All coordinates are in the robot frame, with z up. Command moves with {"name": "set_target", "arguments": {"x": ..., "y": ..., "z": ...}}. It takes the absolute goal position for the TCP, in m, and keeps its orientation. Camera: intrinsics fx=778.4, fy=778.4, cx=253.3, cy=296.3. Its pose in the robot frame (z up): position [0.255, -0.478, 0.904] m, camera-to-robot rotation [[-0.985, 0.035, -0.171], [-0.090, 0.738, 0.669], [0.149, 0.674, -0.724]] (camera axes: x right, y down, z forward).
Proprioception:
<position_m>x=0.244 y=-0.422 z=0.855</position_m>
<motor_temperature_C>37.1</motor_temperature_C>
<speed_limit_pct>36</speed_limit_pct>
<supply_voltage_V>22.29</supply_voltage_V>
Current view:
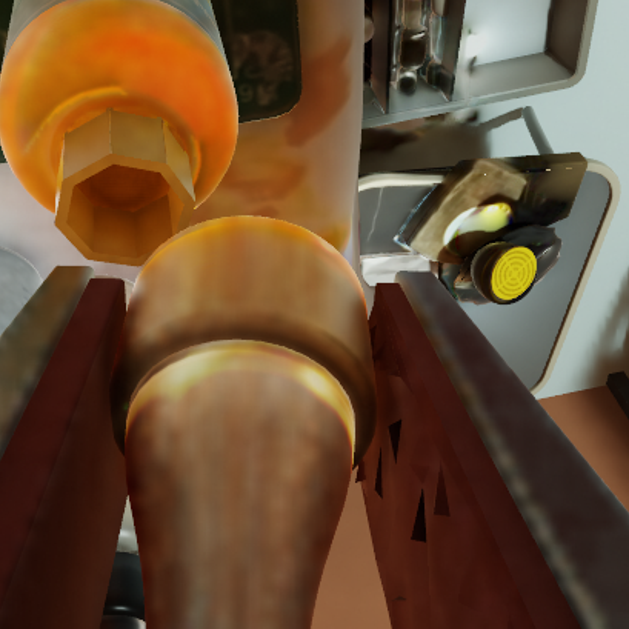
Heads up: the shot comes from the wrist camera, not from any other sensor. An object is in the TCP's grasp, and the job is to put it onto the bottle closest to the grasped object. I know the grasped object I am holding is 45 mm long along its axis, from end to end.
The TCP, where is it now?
x=0.244 y=-0.422 z=0.855

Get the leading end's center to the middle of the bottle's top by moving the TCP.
{"name": "set_target", "arguments": {"x": 0.255, "y": -0.414, "z": 0.828}}
